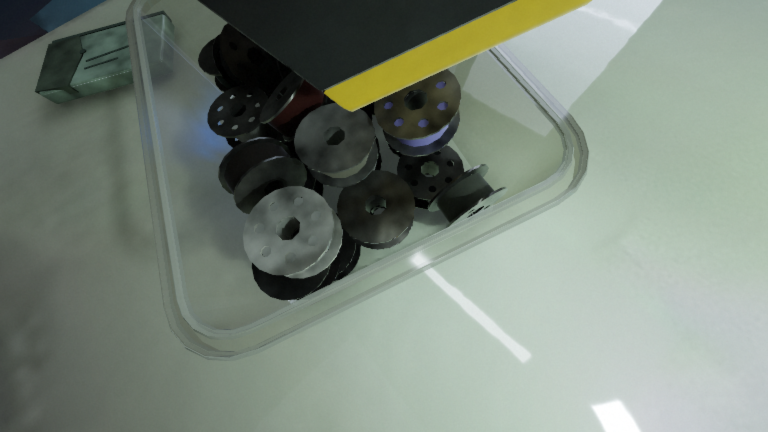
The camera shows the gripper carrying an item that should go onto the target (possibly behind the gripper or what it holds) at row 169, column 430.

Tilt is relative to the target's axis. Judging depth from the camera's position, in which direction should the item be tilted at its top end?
Away from the camera's position

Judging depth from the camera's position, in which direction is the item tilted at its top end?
Toward the camera's position

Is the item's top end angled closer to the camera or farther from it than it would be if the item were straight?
It's angled closer to the camera.

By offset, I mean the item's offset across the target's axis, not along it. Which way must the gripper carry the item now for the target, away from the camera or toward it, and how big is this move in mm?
Toward the camera, 6.4 mm.

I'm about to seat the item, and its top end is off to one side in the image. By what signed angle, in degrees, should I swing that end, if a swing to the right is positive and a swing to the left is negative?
9°

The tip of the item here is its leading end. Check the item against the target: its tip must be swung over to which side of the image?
Left

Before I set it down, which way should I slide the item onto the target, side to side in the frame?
Right
